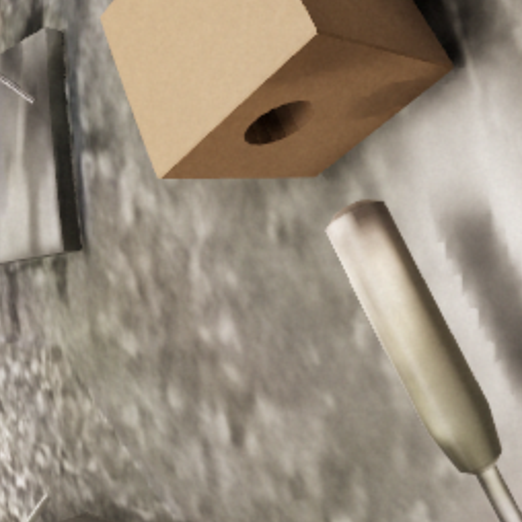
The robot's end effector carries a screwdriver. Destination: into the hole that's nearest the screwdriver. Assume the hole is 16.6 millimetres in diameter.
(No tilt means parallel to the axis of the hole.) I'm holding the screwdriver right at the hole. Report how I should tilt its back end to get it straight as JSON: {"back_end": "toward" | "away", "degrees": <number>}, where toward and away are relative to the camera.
{"back_end": "toward", "degrees": 4}

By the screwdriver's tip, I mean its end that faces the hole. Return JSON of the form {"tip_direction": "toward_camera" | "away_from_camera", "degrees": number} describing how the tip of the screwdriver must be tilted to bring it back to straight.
{"tip_direction": "away_from_camera", "degrees": 4}

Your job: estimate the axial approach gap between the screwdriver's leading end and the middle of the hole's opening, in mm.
21

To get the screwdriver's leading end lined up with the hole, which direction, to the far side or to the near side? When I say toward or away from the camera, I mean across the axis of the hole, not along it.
near side

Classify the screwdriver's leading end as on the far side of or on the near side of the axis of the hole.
far side

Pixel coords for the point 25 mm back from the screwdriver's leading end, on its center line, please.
[403, 312]

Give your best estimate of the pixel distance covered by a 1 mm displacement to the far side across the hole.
1.9

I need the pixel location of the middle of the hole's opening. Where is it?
[280, 123]

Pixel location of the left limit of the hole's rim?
[244, 141]

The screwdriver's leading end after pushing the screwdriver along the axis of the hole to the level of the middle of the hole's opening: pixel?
[309, 125]

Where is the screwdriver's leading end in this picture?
[351, 208]

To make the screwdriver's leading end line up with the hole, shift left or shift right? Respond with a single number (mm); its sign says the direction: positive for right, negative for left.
-5

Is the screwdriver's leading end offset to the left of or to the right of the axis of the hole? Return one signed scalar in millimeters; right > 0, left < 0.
5
